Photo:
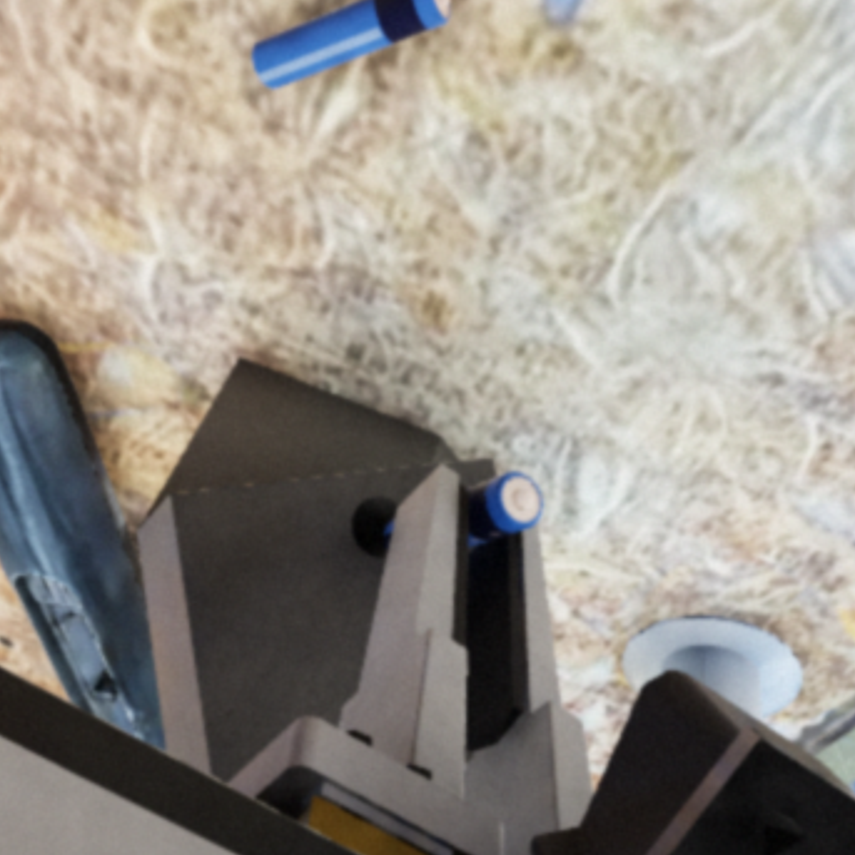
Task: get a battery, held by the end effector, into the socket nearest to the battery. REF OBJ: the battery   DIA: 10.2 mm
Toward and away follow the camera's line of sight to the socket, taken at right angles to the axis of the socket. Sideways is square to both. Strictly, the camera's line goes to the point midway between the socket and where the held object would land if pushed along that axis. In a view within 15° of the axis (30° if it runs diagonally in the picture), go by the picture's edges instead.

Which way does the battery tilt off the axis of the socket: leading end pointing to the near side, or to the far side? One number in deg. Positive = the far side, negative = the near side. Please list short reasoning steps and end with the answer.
Leading end at (403, 541)
30 mm back along its center line: (483, 512)
If it were straight, that would be at (470, 510)
The difference has a component of 10.8 px to the far side
At about 4.73 px/mm, that's 10.8 / 4.73 = 2.3 mm
Its back end leans asin(2.3 / 30) = 4° that way, so its leading end points to the near side
Answer: -4

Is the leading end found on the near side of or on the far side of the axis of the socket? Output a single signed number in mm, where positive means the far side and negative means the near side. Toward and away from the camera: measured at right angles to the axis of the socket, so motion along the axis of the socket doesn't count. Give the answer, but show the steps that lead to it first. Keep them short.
Leading end at (403, 541), socket at (380, 527)
Gap along the axis ≈ 4.1 mm
Pushed straight in, it lands at (395, 545)
Its miss has a component of 5.3 px to the far side
Scale that way ≈ 4.28 px/mm
Offset = 5.3 / 4.28 = 1.2 mm
Answer: 1.2
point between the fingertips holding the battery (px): (467, 521)
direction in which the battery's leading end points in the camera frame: [-0.48, 0.29, 0.83]
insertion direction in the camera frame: [-0.40, 0.31, 0.87]
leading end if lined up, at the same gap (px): (388, 523)
